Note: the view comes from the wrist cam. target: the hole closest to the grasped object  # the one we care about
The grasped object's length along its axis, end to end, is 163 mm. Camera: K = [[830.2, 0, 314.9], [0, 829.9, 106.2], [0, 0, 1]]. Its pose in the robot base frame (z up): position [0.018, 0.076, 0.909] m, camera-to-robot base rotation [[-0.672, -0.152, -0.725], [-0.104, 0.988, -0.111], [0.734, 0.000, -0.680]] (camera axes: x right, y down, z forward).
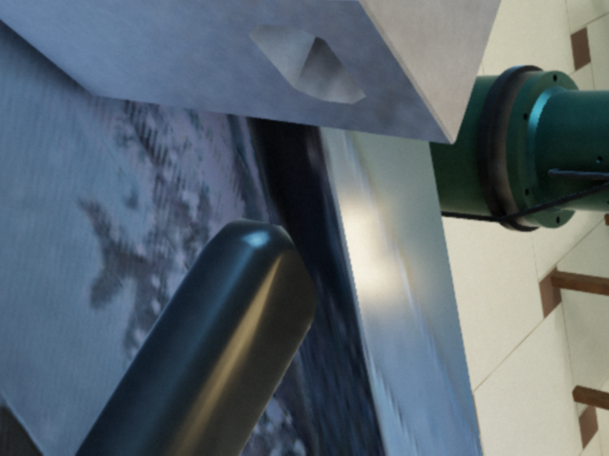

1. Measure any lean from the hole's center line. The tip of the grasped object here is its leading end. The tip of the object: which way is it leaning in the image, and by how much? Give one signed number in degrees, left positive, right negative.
-9°
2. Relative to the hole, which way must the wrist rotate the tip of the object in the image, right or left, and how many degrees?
Left, 9 degrees
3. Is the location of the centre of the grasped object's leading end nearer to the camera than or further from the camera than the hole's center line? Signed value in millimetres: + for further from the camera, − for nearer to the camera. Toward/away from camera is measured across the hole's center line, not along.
0.0
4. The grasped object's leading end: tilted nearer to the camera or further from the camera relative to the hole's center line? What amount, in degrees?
14° further
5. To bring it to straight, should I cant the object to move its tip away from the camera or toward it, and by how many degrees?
Tip toward the camera, 14°
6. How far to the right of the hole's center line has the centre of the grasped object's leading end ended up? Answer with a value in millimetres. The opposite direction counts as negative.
+5.6
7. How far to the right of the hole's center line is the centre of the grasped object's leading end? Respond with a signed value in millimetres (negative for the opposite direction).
+5.6
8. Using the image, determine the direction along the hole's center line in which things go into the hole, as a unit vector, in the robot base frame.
[-0.38, -0.93, 0.00]
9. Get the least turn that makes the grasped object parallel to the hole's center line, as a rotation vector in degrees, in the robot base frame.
[-4, 1, 16]
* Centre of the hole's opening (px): x=308, y=66
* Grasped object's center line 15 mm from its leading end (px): x=220, y=348
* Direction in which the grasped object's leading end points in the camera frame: [0.44, -0.69, 0.58]
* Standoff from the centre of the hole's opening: 24.2 mm
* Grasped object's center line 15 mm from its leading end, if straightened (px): x=235, y=362
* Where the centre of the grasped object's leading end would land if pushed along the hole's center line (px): x=346, y=81
